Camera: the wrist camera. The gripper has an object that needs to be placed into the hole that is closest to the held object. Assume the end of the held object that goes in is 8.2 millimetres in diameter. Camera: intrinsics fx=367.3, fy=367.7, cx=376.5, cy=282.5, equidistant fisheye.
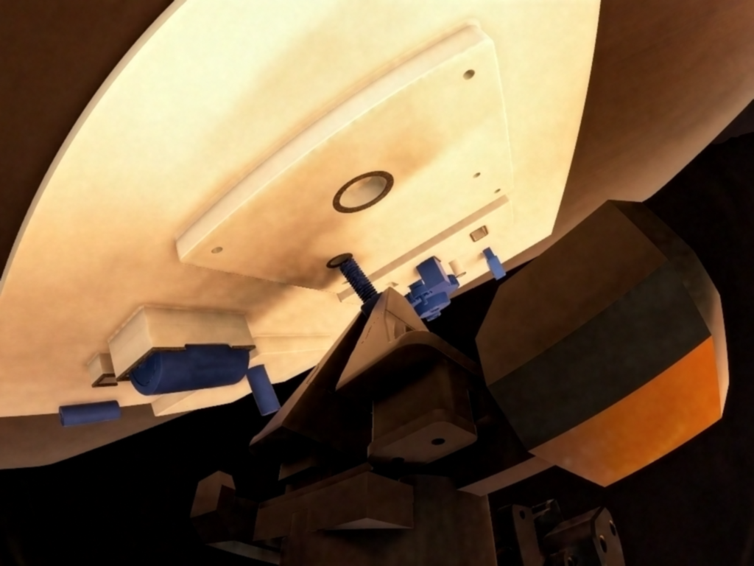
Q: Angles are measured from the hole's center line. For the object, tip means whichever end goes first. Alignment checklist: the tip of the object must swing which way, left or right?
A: right
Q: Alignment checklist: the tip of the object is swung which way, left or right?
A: left
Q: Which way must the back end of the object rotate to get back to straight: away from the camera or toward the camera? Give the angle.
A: Toward the camera, 6.1°
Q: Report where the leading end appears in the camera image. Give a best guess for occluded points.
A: (346, 263)
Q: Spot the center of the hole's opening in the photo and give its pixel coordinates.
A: (339, 260)
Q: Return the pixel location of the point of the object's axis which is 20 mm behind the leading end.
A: (371, 300)
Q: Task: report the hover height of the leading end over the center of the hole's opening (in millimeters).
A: 1.8 mm
